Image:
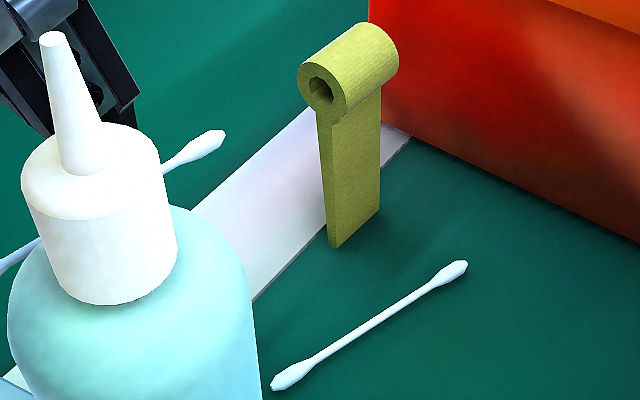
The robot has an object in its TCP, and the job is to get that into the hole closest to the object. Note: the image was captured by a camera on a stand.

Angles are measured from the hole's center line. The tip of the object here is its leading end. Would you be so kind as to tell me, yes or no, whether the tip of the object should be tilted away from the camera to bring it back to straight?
Yes

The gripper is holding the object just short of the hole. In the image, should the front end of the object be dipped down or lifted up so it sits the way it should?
up

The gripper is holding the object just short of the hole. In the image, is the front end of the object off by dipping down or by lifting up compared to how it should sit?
down

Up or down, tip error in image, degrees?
Down 5°

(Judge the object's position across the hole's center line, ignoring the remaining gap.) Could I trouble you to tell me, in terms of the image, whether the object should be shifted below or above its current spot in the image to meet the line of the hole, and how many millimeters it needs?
Below, 7 mm
